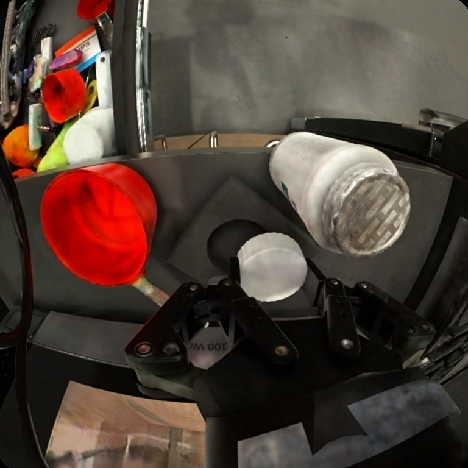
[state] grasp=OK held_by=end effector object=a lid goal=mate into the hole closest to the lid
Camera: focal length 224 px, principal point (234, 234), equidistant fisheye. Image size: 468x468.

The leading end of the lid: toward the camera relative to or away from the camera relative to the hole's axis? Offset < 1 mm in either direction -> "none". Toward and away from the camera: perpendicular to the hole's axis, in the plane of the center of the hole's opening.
away
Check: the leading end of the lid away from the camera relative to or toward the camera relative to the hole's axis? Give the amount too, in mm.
away, 8 mm
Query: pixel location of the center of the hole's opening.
(239, 249)
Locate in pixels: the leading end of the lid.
(269, 261)
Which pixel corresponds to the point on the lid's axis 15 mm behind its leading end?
(272, 274)
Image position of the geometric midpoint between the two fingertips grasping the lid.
(269, 267)
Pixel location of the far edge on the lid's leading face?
(272, 285)
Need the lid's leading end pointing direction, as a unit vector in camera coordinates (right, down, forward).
[-0.02, -0.50, 0.86]
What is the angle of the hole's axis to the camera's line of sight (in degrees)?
33°
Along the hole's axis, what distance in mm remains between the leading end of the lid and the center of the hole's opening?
13 mm
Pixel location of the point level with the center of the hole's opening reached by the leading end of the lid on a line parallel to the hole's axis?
(266, 252)
